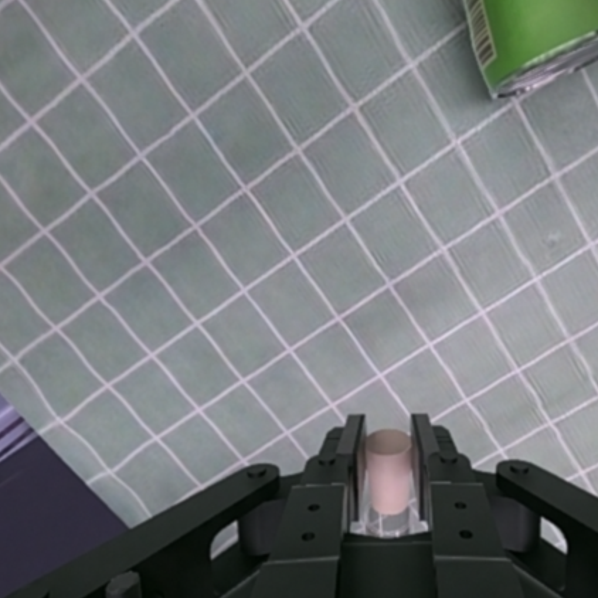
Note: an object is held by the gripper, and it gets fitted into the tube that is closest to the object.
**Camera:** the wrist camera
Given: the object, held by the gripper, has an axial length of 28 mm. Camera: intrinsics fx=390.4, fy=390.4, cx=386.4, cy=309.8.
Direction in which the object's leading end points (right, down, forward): [0.02, 0.97, 0.25]
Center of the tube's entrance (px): (388,513)
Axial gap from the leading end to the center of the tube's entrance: 1.0 mm
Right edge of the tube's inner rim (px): (410,512)
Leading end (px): (389,501)
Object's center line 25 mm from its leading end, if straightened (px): (388,448)
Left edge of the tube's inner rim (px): (366,513)
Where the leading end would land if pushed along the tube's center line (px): (389,503)
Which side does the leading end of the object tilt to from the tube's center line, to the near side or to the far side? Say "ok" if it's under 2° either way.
ok
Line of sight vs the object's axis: 50°
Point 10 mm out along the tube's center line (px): (387,491)
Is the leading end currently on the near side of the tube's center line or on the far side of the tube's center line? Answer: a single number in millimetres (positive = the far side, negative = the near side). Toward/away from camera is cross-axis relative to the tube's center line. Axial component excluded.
4.9
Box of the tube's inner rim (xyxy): [366, 497, 410, 530]
